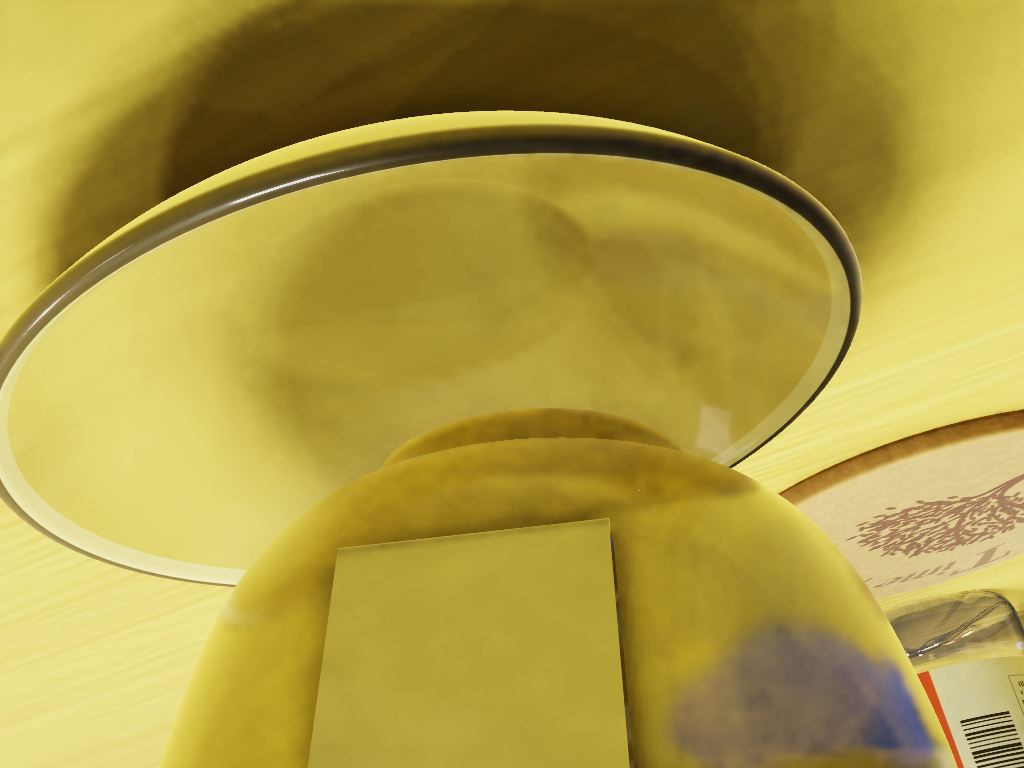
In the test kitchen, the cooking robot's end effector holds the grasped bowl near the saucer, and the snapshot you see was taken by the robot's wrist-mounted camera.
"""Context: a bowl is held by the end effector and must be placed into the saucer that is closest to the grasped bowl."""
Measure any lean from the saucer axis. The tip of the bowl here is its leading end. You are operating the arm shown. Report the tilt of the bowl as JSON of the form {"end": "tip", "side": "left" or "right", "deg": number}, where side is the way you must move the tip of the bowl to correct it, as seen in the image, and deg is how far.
{"end": "tip", "side": "left", "deg": 9}

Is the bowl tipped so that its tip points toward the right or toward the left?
Its tip points toward the right.

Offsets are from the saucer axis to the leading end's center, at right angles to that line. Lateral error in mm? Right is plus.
8.6 mm

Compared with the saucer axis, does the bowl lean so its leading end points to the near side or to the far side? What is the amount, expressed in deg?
0°

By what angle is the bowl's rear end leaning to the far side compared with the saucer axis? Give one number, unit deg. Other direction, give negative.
0
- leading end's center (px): (533, 476)
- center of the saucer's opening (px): (442, 426)
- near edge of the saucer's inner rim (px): (372, 175)
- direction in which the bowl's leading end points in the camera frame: [-0.04, -0.88, 0.47]
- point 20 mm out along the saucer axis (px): (476, 597)
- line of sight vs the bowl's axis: 67°
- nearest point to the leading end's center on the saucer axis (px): (455, 491)
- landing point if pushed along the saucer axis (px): (518, 412)
